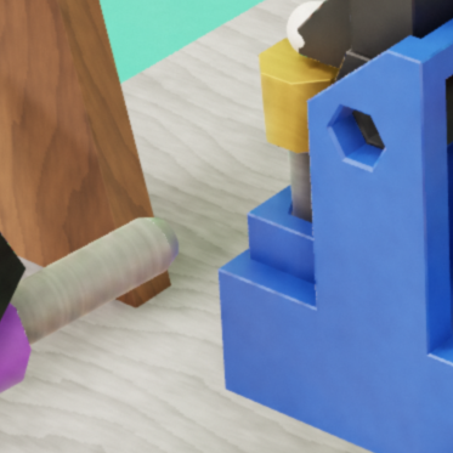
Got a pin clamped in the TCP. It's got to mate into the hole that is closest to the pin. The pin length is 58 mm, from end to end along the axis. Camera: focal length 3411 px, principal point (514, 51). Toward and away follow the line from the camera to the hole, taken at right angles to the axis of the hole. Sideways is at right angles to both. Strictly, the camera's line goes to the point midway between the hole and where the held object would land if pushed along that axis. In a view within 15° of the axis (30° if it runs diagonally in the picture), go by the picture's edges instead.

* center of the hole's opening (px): (356, 138)
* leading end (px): (163, 238)
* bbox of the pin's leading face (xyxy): [144, 213, 182, 262]
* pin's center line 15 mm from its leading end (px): (80, 282)
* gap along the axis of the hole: 37.2 mm
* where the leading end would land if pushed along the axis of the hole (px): (337, 122)
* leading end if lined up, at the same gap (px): (182, 254)

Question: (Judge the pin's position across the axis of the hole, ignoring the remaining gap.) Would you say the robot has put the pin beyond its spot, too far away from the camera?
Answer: Yes

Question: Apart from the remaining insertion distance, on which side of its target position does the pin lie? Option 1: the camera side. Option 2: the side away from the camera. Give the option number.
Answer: 2

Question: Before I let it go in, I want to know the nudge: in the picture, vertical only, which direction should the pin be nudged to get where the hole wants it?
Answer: Down

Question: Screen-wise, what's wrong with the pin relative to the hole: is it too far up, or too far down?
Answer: It's too far up on the screen.

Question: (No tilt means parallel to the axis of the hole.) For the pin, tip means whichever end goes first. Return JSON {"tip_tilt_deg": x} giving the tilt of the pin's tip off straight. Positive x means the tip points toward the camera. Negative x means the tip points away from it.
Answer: {"tip_tilt_deg": 2}

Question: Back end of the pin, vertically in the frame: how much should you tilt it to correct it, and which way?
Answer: 4°, down
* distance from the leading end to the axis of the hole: 3.6 mm
